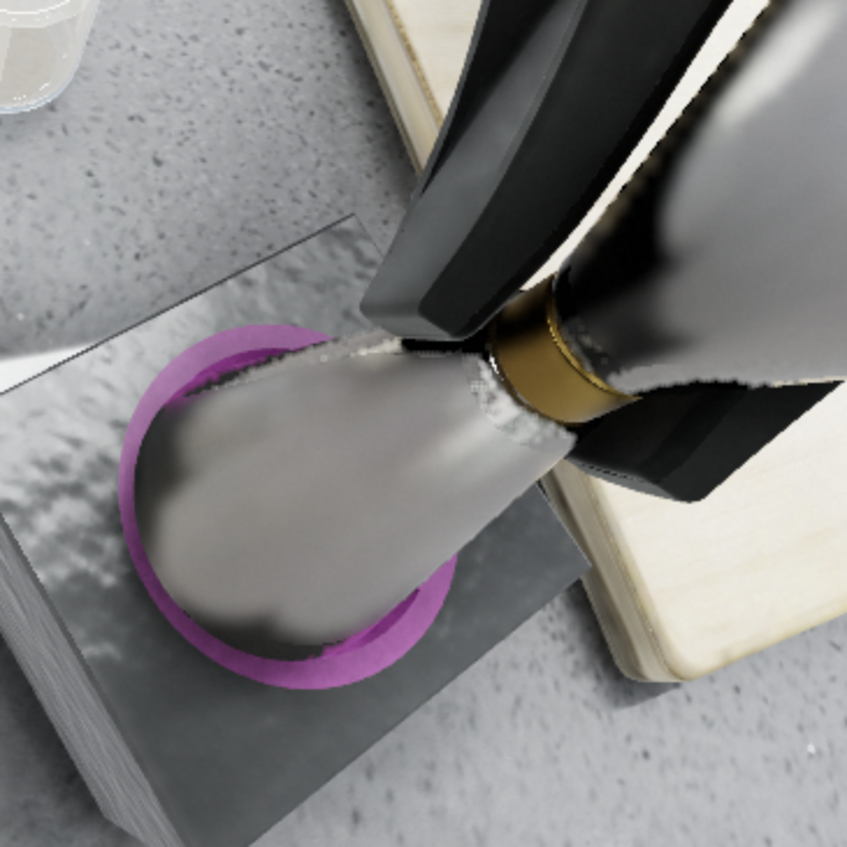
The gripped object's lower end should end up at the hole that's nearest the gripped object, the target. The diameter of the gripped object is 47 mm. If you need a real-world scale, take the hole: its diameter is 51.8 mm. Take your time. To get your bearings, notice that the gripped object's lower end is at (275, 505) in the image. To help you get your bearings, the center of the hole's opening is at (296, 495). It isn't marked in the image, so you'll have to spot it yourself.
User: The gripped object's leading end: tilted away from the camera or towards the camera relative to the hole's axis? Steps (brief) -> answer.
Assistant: If it were straight, the gripped object would be seen about 27° from end-on
It's seen about 31° from end-on
Its rear end leans 31 - 27 = 4° away from the camera, so its leading end points towards the camera
Final answer: Towards
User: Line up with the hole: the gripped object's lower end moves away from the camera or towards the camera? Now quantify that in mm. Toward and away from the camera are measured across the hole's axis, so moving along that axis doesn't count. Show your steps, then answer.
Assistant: Leading end at (275, 505), hole at (296, 495)
Gap along the axis ≈ 6.0 mm
Pushed straight in, it lands at (259, 511)
Its miss has a component of 39.7 px towards the camera
Scale that way ≈ 5.48 px/mm
Offset = 39.7 / 5.48 = 7.2 mm
Final answer: 7.2 mm away
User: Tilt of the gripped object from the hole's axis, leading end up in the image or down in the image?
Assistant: Down
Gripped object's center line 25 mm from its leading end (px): (363, 457)
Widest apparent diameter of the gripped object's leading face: 307 px
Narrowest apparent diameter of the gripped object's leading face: 258 px
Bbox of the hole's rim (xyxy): [145, 348, 435, 658]
